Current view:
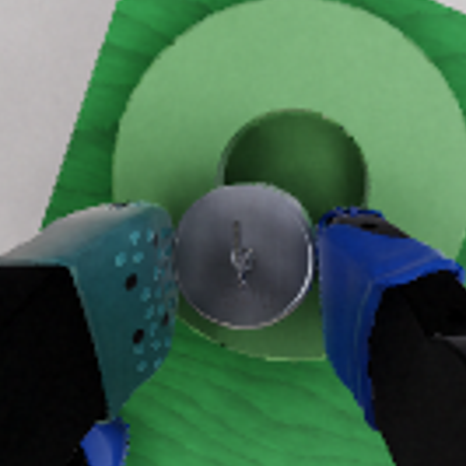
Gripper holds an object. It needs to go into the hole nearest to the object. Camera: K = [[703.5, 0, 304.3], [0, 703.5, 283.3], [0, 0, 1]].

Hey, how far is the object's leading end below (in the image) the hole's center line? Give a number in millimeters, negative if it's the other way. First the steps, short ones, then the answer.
Leading end at [252, 248], hole at [292, 187]
Gap along the axis ≈ 2.3 mm
Pushed straight in, it lands at [253, 246]
Its miss has a component of 58.6 px toward the bottom of the picture
Scale that way ≈ 5.3 px/mm
Offset = 58.6 / 5.3 = 11.1 mm
Answer: 11.1

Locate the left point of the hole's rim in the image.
[214, 187]

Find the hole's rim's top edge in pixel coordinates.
[292, 107]

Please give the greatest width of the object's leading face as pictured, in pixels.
132 px

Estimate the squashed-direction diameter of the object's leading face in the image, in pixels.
129 px

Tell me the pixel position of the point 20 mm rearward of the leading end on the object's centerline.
[239, 263]

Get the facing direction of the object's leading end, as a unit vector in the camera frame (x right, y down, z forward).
[0.03, -0.17, 0.98]

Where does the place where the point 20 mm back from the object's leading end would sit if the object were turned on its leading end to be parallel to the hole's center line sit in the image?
[240, 266]

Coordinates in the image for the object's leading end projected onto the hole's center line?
[291, 188]

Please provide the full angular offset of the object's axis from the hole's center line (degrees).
2°
